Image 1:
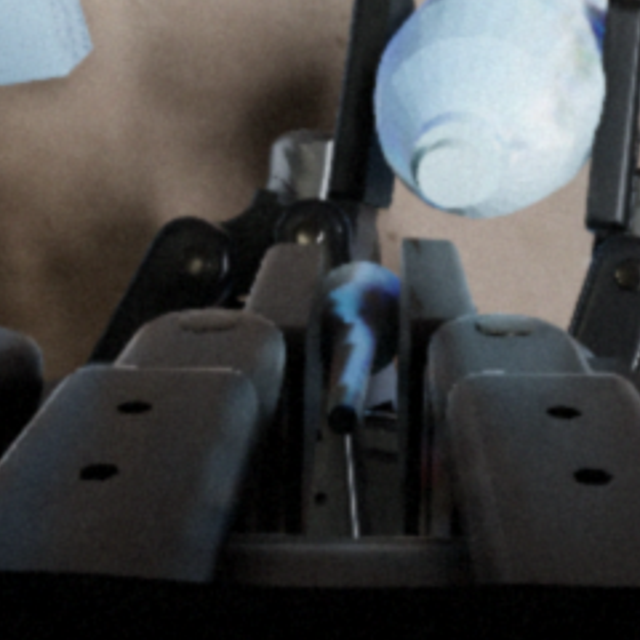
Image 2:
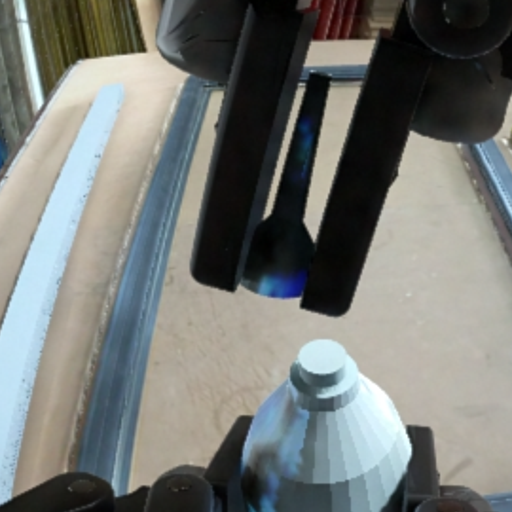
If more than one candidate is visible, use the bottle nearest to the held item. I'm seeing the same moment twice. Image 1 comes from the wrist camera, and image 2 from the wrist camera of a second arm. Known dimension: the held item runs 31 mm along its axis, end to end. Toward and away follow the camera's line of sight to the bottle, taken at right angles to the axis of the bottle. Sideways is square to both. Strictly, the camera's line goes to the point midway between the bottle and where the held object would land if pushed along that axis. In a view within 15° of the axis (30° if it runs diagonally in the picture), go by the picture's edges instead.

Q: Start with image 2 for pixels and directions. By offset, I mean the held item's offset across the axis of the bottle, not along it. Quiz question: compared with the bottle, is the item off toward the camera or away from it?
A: Toward it

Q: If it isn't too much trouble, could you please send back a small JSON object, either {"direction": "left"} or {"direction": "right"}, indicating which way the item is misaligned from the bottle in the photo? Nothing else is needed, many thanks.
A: {"direction": "left"}

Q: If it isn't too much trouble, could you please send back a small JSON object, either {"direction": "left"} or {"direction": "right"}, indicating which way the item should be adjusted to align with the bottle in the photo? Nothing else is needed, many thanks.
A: {"direction": "right"}

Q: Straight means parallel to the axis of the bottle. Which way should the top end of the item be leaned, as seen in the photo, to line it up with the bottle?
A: Left

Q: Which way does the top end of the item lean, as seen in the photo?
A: Right

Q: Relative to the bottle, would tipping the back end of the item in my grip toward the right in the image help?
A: No

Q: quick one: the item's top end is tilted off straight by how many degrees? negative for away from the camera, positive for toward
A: -11°

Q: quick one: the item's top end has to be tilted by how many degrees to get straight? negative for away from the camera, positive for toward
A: +11°
